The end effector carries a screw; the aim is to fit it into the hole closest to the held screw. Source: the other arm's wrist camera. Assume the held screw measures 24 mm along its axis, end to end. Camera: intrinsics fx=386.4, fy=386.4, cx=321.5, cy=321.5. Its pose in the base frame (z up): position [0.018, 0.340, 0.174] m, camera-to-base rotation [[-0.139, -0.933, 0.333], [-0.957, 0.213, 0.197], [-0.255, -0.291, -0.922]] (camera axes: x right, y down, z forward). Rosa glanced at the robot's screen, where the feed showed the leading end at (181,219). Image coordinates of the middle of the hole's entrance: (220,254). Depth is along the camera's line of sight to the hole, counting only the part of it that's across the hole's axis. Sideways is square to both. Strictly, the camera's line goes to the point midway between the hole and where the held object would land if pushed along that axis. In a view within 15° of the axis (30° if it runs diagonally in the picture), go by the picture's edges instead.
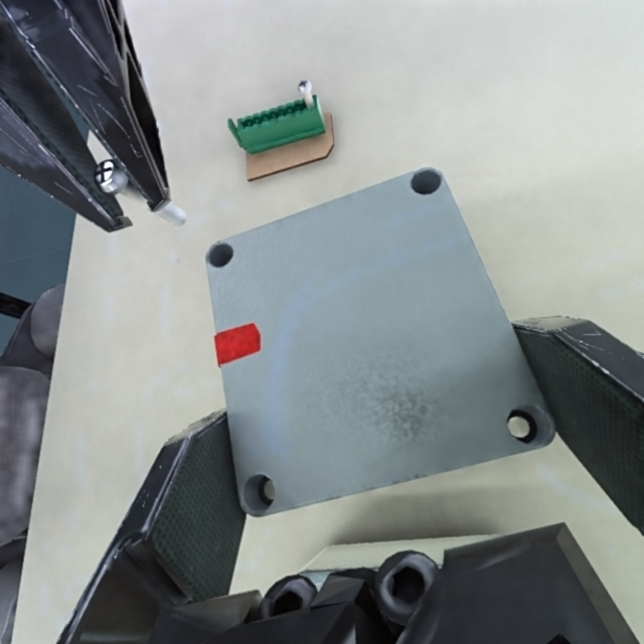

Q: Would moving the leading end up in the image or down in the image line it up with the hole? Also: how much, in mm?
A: 0 mm

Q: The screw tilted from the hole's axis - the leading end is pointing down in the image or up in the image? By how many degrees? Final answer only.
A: 8° up

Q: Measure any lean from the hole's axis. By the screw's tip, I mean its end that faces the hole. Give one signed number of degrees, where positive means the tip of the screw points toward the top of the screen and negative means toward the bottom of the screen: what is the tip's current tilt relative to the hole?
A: 8

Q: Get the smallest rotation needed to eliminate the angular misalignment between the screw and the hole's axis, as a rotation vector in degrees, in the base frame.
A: [4, 9, 0]

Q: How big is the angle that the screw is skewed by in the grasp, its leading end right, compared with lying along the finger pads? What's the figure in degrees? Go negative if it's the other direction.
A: 9

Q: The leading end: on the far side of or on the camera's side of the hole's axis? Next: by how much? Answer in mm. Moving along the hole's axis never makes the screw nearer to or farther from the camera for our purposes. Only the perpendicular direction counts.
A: 1 mm to the camera's side

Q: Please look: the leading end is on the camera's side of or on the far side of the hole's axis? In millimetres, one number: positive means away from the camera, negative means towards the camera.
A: -1
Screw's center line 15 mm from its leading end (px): (137,192)
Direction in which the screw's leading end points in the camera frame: [0.29, 0.13, 0.95]
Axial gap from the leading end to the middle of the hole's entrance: 21 mm
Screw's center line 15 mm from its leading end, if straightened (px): (140,182)
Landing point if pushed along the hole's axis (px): (221,255)
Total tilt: 9°
